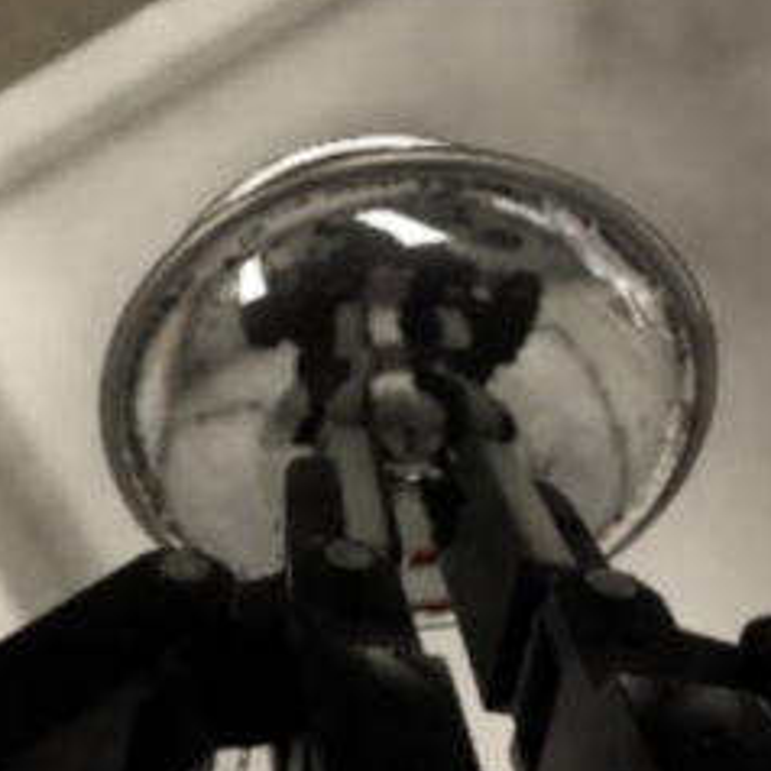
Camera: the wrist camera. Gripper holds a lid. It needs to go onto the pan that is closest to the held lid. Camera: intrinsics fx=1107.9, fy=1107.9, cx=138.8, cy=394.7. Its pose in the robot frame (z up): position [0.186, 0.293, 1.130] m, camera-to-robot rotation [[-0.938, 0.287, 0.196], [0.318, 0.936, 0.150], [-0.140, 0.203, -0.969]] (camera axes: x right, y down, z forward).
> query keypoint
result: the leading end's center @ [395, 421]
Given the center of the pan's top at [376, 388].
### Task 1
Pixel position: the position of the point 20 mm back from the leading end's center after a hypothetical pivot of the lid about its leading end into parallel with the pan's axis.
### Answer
[406, 453]
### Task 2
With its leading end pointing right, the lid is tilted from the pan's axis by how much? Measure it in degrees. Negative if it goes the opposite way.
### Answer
-3
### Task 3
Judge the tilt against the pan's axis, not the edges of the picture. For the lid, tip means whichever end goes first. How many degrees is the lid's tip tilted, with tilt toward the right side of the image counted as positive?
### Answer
-3°
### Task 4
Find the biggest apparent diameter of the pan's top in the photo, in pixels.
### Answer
506 px
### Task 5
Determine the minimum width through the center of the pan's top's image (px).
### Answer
485 px
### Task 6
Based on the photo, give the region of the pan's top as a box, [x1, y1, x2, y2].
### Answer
[131, 134, 635, 619]
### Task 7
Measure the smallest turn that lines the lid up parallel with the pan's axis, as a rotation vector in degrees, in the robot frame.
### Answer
[24, -5, 0]
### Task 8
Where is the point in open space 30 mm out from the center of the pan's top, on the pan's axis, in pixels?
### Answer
[388, 422]
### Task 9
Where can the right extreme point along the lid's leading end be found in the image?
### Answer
[705, 422]
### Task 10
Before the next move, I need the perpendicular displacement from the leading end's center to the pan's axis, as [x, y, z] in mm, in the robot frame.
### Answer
[0.9, 3.2, 0.0]
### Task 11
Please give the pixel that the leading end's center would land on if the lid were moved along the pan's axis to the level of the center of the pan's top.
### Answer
[376, 371]
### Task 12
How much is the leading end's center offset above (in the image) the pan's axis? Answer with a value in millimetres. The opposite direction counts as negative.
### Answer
3
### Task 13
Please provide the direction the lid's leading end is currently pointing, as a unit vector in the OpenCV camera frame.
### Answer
[0.08, -0.59, 0.80]
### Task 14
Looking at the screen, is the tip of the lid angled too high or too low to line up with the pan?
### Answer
Too high
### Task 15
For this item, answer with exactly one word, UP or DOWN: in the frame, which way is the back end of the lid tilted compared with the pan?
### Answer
DOWN
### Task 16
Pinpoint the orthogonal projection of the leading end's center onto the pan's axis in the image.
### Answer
[394, 441]
